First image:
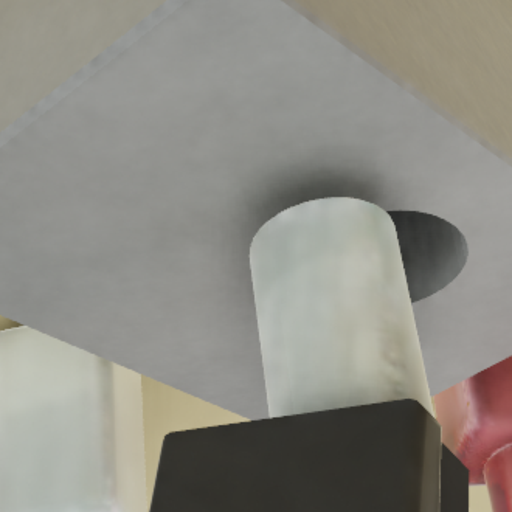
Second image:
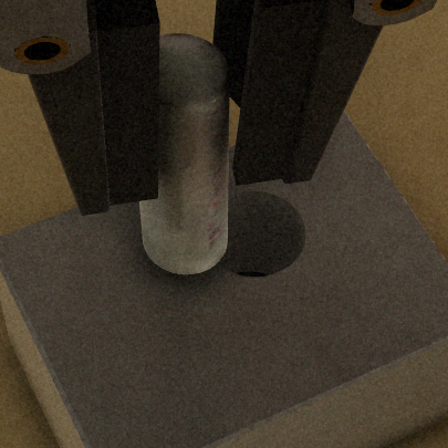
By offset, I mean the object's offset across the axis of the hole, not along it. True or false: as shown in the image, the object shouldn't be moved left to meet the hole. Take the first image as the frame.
True
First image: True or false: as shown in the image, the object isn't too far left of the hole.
False
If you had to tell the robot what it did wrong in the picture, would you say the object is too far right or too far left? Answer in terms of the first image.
I'd say it's too far left.
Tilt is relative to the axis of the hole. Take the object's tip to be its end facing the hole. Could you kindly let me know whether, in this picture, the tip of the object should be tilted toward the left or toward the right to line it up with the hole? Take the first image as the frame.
The tip should be tilted toward the right.
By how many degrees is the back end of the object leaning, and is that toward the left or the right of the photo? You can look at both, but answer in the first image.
2°, toward the right.
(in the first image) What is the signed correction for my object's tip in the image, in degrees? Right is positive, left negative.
2°
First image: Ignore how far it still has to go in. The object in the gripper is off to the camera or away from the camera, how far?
To the camera, 12 mm.
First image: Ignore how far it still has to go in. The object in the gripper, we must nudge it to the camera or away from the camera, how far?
Away from the camera, 12 mm.
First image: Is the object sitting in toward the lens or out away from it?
in
